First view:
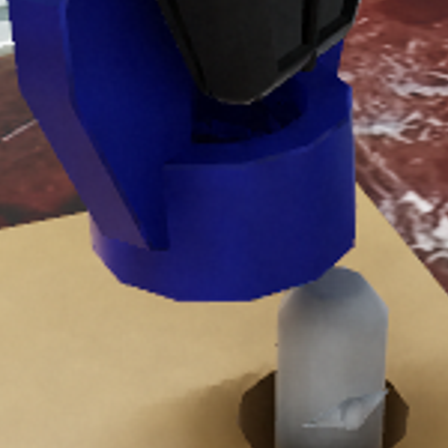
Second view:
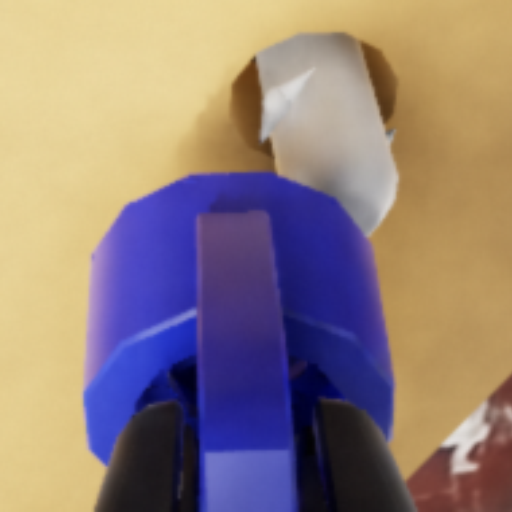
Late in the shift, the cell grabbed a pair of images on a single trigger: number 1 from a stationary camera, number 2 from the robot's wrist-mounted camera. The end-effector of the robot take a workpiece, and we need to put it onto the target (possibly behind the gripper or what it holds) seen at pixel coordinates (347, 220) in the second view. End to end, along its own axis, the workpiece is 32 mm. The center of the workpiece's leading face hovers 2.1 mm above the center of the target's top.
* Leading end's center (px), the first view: (227, 235)
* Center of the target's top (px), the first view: (334, 282)
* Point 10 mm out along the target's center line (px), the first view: (337, 177)
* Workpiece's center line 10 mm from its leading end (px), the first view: (218, 127)
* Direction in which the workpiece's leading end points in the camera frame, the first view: [-0.01, 0.86, 0.52]
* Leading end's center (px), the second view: (232, 271)
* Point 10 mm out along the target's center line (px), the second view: (374, 332)
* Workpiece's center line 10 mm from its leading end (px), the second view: (238, 389)
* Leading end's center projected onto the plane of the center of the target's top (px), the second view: (229, 248)
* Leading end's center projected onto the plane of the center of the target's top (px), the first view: (227, 257)

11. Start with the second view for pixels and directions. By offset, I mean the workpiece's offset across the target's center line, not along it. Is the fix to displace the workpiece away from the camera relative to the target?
No

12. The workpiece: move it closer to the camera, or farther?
Closer

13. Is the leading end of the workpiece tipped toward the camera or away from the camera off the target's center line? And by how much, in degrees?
1° away

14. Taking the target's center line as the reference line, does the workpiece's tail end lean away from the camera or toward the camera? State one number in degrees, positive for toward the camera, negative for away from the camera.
1

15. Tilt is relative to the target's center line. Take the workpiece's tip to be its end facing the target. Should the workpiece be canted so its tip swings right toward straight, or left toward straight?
Left

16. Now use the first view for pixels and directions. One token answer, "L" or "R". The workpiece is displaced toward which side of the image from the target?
L
